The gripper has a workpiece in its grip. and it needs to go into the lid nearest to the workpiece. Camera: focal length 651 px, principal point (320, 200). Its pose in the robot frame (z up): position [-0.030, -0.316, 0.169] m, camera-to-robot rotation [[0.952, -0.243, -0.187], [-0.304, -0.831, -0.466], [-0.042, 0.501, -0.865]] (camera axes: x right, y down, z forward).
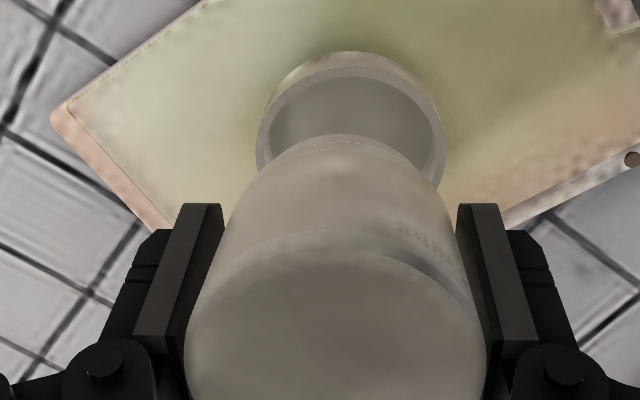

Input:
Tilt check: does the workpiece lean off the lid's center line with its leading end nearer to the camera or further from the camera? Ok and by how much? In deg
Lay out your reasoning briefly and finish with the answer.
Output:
If it were straight, the workpiece would be seen about 32° from end-on
It's seen about 27° from end-on
Its rear end leans 32 - 27 = 5° nearer to the camera, so its leading end points further from the camera
Answer: 5° further
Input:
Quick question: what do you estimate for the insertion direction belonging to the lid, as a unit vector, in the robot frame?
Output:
[0.00, 0.00, -1.00]
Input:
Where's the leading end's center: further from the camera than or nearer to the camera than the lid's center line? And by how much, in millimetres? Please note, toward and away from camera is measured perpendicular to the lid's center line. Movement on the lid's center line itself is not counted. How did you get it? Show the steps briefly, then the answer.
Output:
Leading end at (341, 220), lid at (350, 159)
Gap along the axis ≈ 17.2 mm
Pushed straight in, it lands at (342, 184)
Its miss has a component of 25.2 px further from the camera
Scale that way ≈ 3.57 px/mm
Offset = 25.2 / 3.57 = 7.1 mm
Answer: 7.1 mm further
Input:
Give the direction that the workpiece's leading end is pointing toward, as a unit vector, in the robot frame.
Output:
[-0.02, -0.08, -1.00]
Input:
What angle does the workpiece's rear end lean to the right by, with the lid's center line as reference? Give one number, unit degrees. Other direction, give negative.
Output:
-1
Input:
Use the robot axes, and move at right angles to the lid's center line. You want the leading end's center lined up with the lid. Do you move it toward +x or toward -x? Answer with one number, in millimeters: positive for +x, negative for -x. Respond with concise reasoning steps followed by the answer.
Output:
Move to the right ≈ 1.9 mm, along [0.95, -0.30, 0.00]
Move further from the camera ≈ -7.1 mm, along [-0.30, -0.95, 0.00]
x: 1.9 × 0.95 + -7.1 × -0.3 = 3.9 mm
Answer: +3.9
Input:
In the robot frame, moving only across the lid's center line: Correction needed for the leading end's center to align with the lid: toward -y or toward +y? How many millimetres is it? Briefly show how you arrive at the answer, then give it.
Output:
Move to the right ≈ 1.9 mm, along [0.95, -0.30, 0.00]
Move further from the camera ≈ -7.1 mm, along [-0.30, -0.95, 0.00]
y: 1.9 × -0.3 + -7.1 × -0.95 = 6.2 mm
Answer: 6.2 mm +y
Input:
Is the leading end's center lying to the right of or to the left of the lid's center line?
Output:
left
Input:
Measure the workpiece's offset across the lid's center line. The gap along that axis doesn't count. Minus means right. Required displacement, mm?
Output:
-1.9 mm
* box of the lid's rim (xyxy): [264, 76, 437, 231]
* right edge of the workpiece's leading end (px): (433, 222)
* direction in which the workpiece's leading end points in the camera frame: [0.05, -0.42, 0.90]
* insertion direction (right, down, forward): [0.04, -0.50, 0.86]
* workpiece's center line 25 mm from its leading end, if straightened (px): (339, 287)
